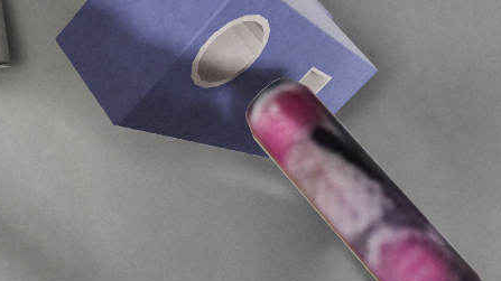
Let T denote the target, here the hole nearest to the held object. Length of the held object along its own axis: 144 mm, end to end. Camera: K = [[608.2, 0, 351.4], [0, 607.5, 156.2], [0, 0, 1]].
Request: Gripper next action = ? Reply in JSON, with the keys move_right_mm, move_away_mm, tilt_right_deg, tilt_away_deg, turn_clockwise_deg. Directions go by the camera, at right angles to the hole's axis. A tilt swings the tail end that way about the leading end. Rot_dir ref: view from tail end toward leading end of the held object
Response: {"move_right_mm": 0.1, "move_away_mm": -0.2, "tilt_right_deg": -2, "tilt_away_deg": -7, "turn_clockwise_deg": 0}
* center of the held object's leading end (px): (267, 97)
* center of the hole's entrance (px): (231, 52)
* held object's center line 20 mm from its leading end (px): (326, 163)
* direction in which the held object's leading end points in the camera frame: [-0.65, -0.73, 0.21]
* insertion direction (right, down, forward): [-0.61, -0.72, 0.33]
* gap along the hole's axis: 14.8 mm
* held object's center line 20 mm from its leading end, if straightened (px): (321, 163)
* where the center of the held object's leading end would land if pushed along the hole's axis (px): (231, 53)
